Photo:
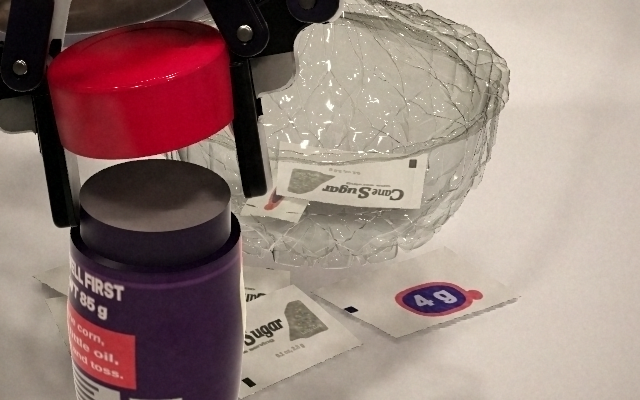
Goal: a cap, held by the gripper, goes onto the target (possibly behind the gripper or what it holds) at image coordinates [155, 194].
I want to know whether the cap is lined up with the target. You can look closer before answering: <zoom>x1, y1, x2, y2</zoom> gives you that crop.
<zoom>0, 20, 330, 350</zoom>
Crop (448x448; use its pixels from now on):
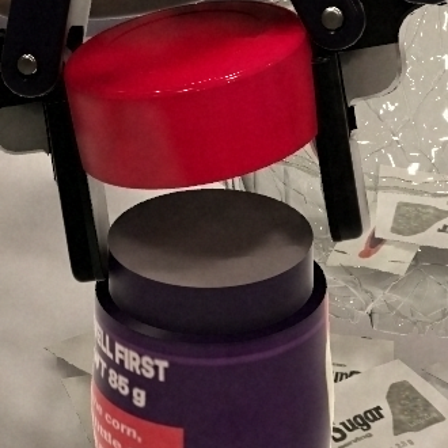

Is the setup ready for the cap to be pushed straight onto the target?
No. Swing the cap's top 10° right and 5° closer to the camera, pivoting on its leading end. Move the cap 1.1 mm right and 5.8 mm closer to the camera. Then push it straight on.
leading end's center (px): [203, 137]
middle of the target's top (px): [210, 236]
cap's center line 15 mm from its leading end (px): [189, 69]
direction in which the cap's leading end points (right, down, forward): [0.16, 0.90, 0.40]
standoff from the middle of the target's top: 19.7 mm
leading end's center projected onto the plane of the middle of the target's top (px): [204, 223]
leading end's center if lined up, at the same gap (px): [209, 151]
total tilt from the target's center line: 11°
